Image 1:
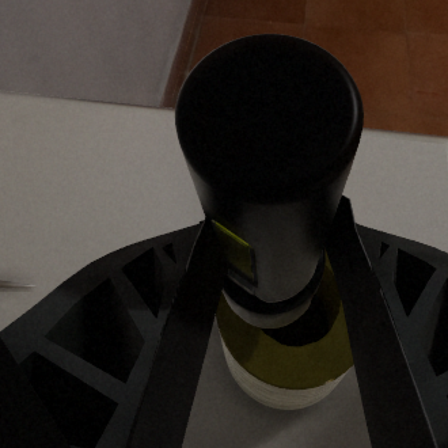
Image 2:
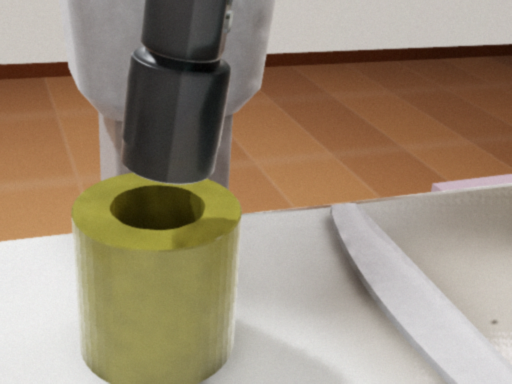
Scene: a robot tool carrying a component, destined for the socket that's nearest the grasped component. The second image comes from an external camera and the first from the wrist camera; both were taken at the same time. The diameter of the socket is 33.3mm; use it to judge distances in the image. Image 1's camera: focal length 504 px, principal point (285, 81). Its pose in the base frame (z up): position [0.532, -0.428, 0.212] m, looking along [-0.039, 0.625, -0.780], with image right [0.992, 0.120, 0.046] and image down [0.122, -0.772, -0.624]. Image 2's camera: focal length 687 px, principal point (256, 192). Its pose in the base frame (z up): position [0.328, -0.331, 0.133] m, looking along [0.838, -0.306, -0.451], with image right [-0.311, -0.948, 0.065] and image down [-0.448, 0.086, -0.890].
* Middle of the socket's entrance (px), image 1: (295, 296)
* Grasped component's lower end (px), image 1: (270, 279)
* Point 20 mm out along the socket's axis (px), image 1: (299, 279)
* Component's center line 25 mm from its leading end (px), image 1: (270, 262)
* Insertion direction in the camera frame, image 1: [-0.05, 0.62, 0.78]
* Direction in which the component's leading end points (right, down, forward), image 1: [-0.02, 0.53, 0.85]
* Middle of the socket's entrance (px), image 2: (158, 206)
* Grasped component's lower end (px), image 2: (167, 164)
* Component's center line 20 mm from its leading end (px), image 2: (175, 106)
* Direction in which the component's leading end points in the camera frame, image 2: [-0.18, 0.89, 0.42]
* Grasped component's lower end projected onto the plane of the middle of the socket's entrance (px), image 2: (167, 219)
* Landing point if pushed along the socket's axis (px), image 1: (268, 296)

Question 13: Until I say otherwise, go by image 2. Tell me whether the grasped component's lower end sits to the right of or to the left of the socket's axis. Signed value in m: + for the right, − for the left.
0.0032

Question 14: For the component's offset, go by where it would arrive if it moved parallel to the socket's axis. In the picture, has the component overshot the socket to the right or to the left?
It has overshot to the right.

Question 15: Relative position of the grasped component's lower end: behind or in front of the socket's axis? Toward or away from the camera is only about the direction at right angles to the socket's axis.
In front

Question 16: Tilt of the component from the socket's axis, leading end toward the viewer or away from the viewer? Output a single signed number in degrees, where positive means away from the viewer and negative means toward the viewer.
-1

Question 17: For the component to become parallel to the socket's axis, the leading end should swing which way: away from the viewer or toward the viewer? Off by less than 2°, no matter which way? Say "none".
none

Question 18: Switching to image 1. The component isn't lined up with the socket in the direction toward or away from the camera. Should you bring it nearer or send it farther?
Farther
